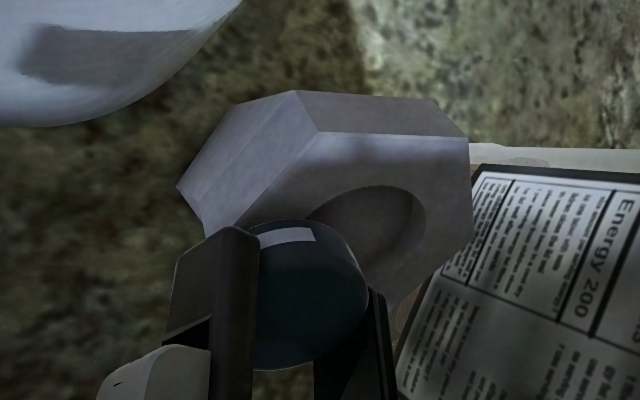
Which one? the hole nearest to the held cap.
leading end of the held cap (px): (278, 278)
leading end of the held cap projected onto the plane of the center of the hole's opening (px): (274, 266)
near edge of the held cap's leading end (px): (251, 226)
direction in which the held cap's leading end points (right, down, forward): [-0.28, -0.59, 0.76]
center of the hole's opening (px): (357, 245)
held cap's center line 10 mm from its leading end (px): (288, 308)
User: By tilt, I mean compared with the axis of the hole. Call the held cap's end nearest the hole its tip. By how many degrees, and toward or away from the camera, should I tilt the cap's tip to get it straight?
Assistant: 4 degrees, toward the camera.
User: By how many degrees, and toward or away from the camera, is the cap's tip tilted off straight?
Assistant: 4 degrees, away from the camera.
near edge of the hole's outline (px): (341, 194)
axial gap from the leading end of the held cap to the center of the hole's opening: 4.2 mm
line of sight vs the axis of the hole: 51°
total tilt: 4°
